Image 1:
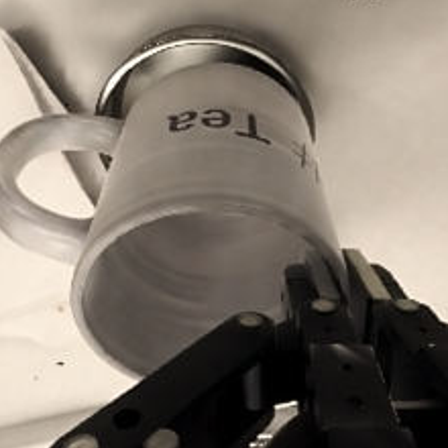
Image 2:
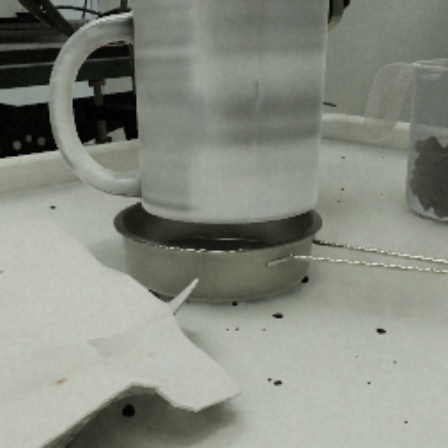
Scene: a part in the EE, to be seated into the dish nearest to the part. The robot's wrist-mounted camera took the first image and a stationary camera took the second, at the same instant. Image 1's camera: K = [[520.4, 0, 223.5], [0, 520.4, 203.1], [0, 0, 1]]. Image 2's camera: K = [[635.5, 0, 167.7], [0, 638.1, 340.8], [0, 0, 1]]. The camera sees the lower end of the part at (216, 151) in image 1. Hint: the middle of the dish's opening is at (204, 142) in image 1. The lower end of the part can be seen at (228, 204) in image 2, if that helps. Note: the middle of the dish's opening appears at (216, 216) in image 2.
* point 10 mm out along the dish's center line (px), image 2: (217, 195)
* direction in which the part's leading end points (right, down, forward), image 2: [0.03, 0.91, 0.40]
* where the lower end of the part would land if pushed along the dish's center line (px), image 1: (216, 143)
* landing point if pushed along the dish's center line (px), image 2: (227, 216)
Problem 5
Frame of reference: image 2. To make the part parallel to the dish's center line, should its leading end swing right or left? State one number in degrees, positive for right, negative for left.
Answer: -1
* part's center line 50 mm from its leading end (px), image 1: (214, 221)
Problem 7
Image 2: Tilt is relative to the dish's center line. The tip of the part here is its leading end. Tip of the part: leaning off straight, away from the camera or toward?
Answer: Toward
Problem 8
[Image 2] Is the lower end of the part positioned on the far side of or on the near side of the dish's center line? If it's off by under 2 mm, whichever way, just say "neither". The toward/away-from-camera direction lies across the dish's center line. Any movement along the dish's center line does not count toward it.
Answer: neither
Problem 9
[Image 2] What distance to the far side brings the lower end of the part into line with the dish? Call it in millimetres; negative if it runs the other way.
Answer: -1
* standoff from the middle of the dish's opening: 6 mm
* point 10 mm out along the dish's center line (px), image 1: (203, 154)
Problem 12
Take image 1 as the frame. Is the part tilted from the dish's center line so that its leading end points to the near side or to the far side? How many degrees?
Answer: far side, 3 degrees
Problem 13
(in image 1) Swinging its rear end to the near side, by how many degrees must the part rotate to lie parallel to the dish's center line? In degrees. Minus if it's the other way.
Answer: -3
